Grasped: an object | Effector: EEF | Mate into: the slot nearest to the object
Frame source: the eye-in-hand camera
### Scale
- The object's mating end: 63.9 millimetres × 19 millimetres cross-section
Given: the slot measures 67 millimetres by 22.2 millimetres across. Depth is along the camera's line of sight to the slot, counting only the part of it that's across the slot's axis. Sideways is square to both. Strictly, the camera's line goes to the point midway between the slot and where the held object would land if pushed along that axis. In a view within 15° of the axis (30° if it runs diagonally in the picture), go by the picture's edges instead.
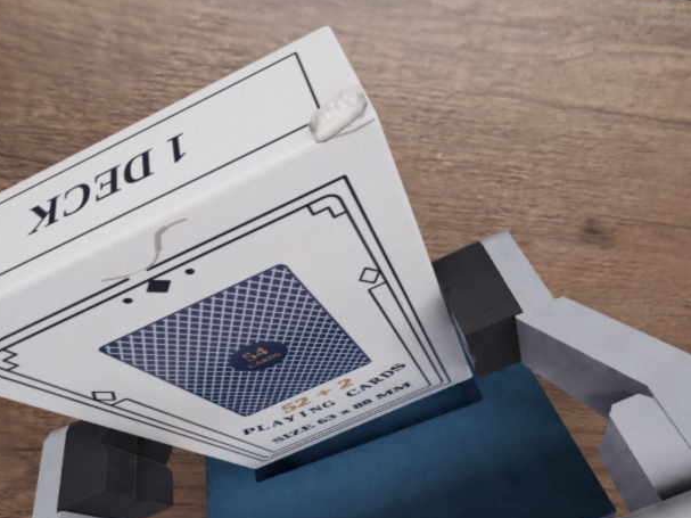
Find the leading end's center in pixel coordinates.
[351, 392]
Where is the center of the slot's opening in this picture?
[360, 406]
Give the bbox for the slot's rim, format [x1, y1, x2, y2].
[248, 338, 484, 483]
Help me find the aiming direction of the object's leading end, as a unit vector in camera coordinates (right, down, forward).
[0.30, 0.47, 0.83]
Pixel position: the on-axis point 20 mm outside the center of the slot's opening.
[342, 372]
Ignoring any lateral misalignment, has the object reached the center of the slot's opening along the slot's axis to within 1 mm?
no
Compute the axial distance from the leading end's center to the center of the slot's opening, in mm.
10.2
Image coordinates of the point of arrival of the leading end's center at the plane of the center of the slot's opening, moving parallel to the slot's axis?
[359, 409]
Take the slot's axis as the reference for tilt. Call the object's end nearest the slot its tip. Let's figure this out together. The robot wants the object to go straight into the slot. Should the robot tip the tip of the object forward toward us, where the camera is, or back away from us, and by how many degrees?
Forward toward us, 8 degrees.
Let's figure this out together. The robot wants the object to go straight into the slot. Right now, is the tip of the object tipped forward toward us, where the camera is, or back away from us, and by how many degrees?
Back away from us, 8 degrees.
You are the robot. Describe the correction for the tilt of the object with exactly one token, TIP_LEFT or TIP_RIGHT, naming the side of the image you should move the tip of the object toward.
TIP_LEFT
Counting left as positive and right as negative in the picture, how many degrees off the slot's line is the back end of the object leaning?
9°
